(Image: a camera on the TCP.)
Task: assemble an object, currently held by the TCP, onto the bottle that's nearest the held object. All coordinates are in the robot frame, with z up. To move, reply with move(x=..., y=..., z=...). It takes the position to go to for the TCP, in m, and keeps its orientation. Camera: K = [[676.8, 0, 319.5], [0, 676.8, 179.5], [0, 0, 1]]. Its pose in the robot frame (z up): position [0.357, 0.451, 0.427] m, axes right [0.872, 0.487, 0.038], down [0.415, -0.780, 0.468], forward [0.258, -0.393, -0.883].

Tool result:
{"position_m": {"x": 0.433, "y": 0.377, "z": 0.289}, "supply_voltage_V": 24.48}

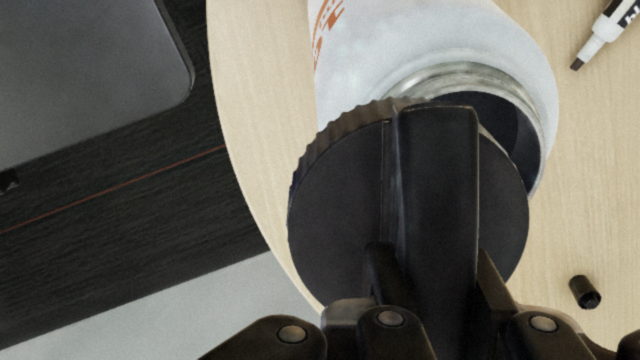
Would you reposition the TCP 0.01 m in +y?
move(x=0.433, y=0.387, z=0.289)

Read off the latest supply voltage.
24.48 V

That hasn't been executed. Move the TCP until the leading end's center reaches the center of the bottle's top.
move(x=0.451, y=0.390, z=0.272)
